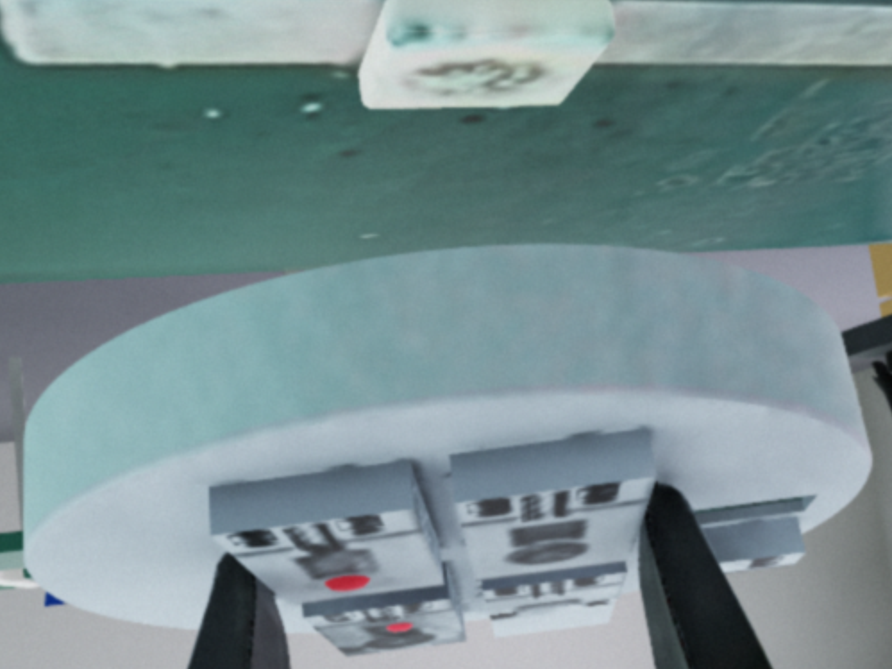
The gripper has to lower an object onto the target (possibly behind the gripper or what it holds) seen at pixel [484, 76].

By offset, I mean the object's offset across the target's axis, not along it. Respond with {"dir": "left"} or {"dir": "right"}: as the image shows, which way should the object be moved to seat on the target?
{"dir": "right"}
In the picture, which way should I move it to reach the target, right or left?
right
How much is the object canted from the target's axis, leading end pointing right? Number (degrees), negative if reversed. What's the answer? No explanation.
0
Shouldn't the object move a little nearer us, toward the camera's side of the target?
Yes
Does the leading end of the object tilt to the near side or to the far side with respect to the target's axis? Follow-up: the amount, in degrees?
14° to the far side
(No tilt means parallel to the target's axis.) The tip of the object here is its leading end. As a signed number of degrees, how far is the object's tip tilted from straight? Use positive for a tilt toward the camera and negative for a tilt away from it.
-14°
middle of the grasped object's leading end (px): [448, 443]
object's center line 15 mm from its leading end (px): [461, 550]
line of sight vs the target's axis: 66°
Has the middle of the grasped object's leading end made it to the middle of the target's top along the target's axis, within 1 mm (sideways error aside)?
no
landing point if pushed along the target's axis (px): [406, 111]
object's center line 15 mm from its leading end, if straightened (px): [462, 553]
